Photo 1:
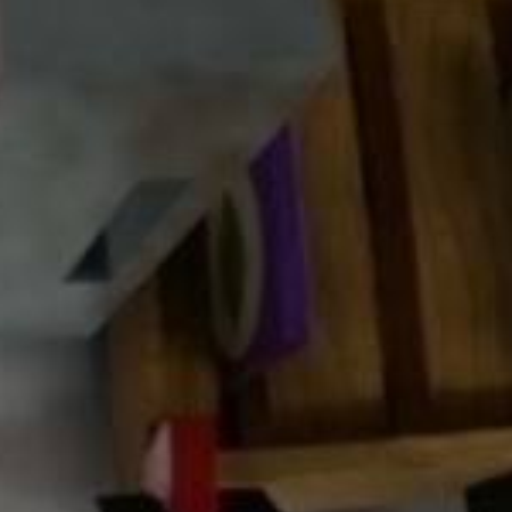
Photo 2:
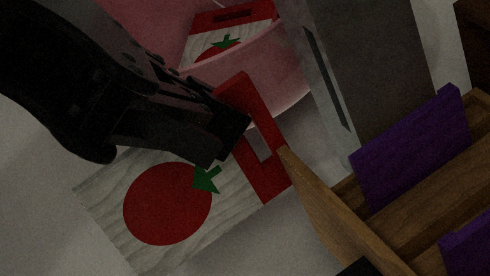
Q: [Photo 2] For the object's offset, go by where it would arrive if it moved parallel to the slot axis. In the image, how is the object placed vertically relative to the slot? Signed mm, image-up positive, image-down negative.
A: -2 mm
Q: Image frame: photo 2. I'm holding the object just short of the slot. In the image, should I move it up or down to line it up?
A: up
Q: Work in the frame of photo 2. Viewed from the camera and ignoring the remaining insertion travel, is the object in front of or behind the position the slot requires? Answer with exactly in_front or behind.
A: in_front
